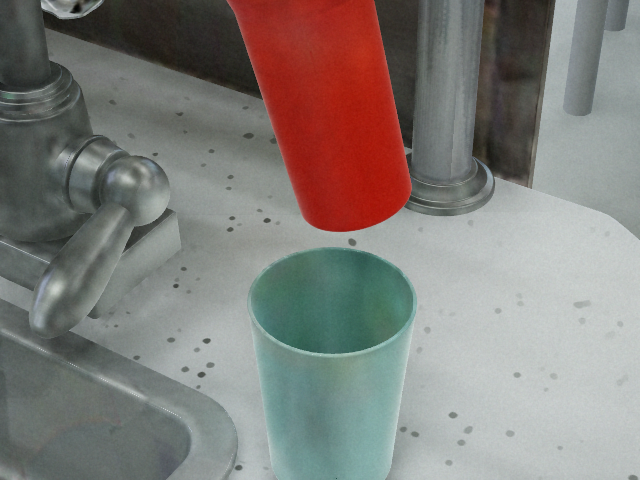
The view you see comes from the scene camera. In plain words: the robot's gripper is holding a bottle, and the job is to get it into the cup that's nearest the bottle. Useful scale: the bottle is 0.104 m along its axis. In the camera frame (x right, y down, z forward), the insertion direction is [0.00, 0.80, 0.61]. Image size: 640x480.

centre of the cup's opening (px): [332, 298]
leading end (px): [356, 201]
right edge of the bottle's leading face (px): [412, 191]
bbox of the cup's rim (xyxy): [252, 249, 412, 353]
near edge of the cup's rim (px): [330, 353]
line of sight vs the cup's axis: 50 degrees
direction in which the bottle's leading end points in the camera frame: [0.24, 0.81, 0.54]
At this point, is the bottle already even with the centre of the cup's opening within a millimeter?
no
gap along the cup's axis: 29 mm
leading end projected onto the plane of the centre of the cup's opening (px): [355, 283]
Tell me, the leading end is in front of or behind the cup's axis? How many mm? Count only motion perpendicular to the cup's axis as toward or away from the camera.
behind, 7 mm
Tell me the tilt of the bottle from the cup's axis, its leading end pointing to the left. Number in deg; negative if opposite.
-14
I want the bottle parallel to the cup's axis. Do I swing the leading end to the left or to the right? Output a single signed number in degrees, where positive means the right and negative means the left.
-14
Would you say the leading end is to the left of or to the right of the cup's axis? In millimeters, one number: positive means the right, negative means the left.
7
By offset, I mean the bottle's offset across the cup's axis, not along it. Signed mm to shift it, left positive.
7 mm
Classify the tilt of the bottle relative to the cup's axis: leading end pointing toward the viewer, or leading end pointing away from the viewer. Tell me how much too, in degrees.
toward, 3 degrees
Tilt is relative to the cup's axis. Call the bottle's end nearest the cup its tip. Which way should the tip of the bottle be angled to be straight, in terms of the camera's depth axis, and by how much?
Away from the camera, 3°
